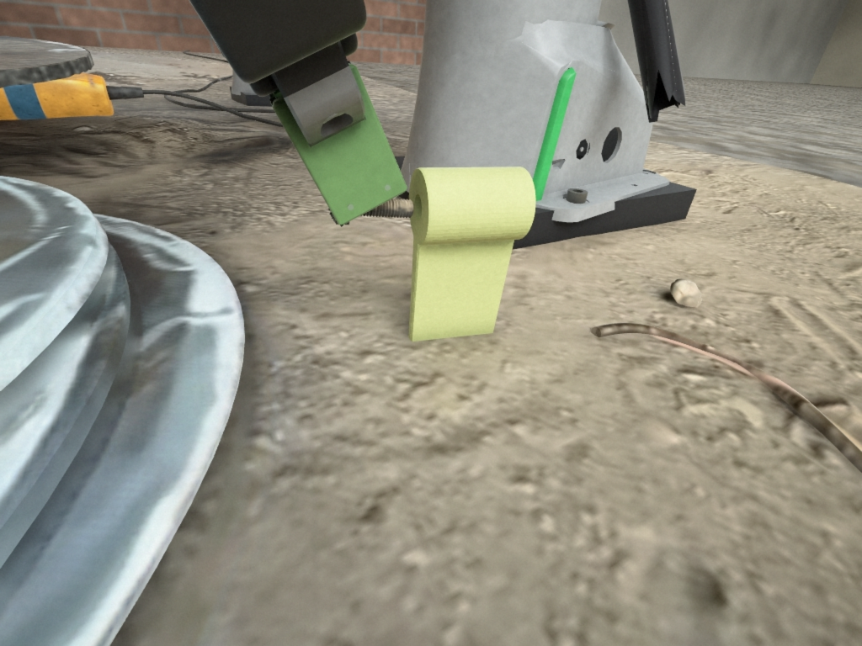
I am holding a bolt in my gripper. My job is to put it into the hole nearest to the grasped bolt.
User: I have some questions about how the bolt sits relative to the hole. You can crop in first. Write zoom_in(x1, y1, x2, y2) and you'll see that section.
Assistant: zoom_in(350, 140, 450, 240)
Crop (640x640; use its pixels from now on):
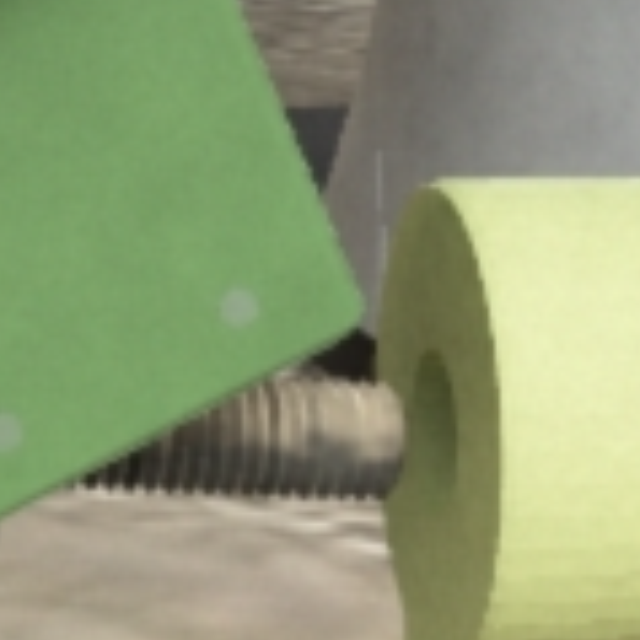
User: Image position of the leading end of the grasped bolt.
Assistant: (391, 442)
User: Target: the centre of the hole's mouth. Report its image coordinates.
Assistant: (434, 434)
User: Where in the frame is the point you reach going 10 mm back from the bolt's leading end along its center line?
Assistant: (199, 434)
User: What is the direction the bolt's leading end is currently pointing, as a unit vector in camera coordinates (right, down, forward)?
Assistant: [0.94, -0.05, 0.33]
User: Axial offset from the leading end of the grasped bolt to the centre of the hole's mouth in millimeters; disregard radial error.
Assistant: 2.2 mm
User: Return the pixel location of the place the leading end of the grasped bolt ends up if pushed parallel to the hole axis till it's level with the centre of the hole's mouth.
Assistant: (433, 441)
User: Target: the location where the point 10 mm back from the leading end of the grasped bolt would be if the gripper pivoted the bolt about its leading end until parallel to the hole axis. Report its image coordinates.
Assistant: (198, 449)
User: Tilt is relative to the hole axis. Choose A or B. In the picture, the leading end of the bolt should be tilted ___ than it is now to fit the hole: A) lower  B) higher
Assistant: B
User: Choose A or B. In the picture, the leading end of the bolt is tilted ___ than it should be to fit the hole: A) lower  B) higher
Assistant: A
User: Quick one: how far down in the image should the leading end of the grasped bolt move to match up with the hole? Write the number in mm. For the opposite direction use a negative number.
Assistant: -0.3
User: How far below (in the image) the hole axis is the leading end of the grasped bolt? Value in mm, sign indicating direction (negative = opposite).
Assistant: +0.3
